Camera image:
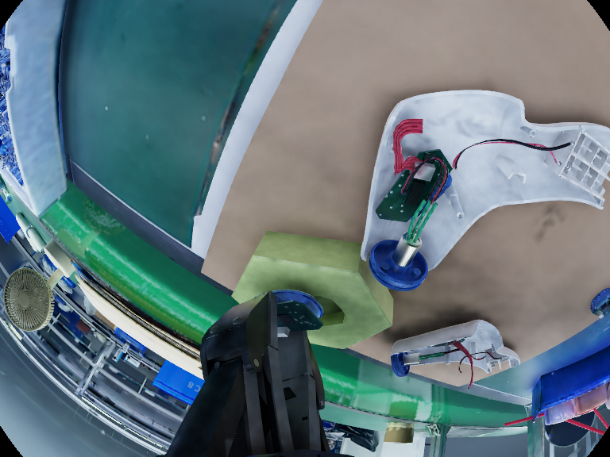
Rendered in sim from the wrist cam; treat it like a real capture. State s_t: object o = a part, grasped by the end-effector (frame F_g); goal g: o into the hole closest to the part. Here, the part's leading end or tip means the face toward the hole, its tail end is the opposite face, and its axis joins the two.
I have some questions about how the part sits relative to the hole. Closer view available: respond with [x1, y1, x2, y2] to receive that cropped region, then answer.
[160, 180, 390, 410]
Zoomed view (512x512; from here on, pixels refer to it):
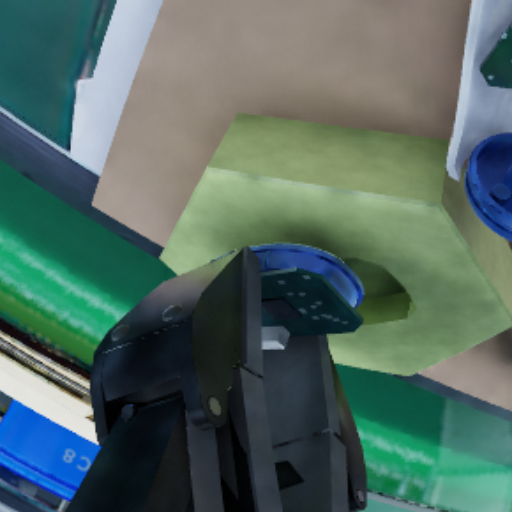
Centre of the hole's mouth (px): [327, 297]
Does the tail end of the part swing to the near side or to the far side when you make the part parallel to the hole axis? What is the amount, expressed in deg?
Far side, 1°
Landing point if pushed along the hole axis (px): [287, 263]
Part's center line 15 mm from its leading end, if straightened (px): [265, 322]
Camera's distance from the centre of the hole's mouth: 16.9 cm
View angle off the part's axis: 59°
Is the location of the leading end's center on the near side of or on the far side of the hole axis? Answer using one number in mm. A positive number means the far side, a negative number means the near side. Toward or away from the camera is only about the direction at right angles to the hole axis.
-11.6
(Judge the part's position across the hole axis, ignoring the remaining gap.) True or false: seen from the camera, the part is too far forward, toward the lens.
True
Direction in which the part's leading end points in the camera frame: [0.25, -0.61, 0.75]
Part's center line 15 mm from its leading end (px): [265, 322]
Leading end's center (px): [282, 277]
